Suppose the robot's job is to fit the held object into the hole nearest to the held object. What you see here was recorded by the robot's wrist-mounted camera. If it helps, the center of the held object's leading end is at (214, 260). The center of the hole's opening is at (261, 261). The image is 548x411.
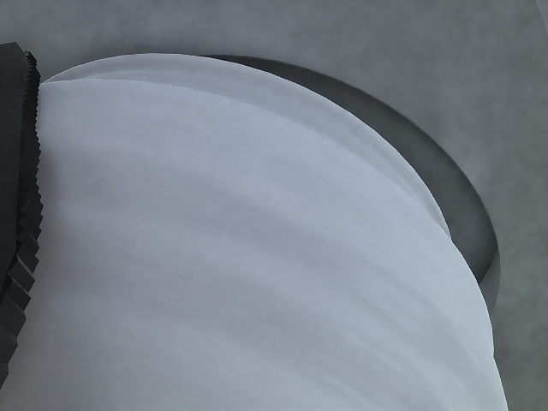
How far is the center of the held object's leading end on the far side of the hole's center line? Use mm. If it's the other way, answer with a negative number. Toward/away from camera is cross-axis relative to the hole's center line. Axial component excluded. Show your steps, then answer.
Leading end at (214, 260), hole at (261, 261)
Gap along the axis ≈ 11.1 mm
Pushed straight in, it lands at (244, 200)
Its miss has a component of 48.7 px to the near side
Scale that way ≈ 5.03 px/mm
Offset = 48.7 / 5.03 = 9.7 mm
So: -9.7
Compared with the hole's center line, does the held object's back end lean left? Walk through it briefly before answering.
Leading end at (214, 260)
10 mm back along its center line: (188, 330)
If it were straight, that would be at (181, 327)
The difference has a component of 7.6 px right
At about 9.58 px/mm, that's 7.6 / 9.58 = 0.8 mm
Its back end leans asin(0.8 / 10) = 5° that way, so its leading end points left
So: no
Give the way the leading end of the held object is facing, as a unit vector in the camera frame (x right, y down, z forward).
[0.20, -0.66, 0.72]
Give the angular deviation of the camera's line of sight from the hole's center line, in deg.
49°
